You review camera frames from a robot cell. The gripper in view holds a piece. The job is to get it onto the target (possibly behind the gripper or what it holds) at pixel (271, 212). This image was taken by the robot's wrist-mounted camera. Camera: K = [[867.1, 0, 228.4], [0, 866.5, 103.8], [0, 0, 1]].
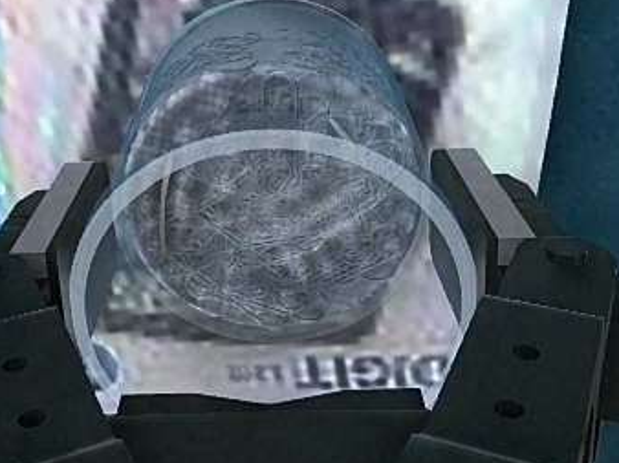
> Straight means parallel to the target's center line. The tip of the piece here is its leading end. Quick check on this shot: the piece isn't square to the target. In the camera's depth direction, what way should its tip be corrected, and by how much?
Away from the camera, 1.7°
